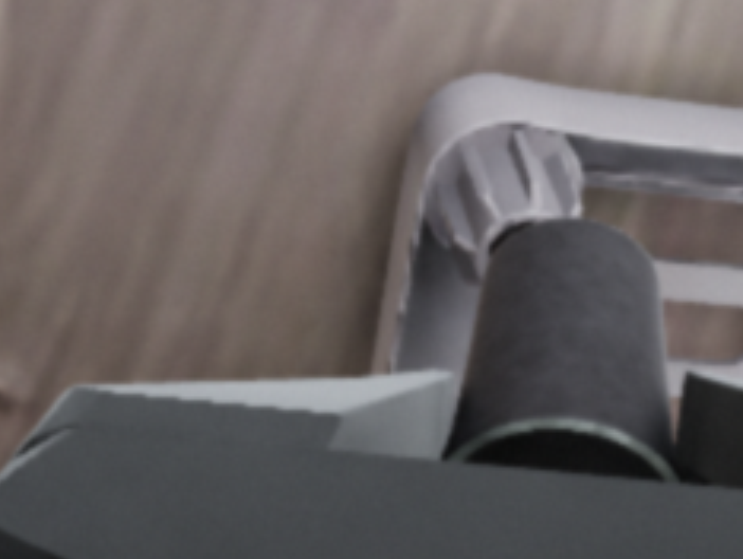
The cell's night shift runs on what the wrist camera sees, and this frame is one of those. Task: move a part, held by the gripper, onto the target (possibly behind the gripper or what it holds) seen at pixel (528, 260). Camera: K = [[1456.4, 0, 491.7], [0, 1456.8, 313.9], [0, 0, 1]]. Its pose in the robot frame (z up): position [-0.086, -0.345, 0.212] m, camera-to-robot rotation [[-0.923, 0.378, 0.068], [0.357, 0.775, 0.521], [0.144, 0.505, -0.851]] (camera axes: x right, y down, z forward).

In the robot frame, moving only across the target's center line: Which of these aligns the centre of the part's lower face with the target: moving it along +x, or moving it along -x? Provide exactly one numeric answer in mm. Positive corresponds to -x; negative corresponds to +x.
-4.2
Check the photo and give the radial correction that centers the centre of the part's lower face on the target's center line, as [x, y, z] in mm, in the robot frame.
[4.2, 0.8, 0.0]
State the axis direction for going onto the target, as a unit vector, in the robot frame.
[0.00, 0.00, -1.00]
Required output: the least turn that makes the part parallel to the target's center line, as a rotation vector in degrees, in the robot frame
[3, -15, 0]
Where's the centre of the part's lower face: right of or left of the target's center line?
right
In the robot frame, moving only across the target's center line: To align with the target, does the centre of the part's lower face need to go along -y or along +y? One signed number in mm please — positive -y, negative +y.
-0.8
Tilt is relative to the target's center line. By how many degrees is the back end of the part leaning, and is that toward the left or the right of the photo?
14.8°, toward the left.
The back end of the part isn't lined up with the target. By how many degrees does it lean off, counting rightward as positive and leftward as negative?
-14.8°
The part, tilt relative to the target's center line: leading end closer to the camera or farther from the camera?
closer
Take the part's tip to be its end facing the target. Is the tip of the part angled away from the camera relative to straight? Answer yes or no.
no
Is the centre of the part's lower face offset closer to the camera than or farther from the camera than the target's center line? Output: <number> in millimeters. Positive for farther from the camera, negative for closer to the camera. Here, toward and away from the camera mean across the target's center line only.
-0.9
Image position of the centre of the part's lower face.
(571, 283)
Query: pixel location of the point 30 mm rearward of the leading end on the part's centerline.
(561, 449)
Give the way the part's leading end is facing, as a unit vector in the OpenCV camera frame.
[0.08, -0.63, 0.77]
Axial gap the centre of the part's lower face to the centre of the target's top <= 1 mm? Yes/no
no
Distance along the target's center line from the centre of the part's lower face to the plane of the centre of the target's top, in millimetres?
10.9 mm
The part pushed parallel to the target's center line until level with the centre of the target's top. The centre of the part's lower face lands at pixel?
(556, 244)
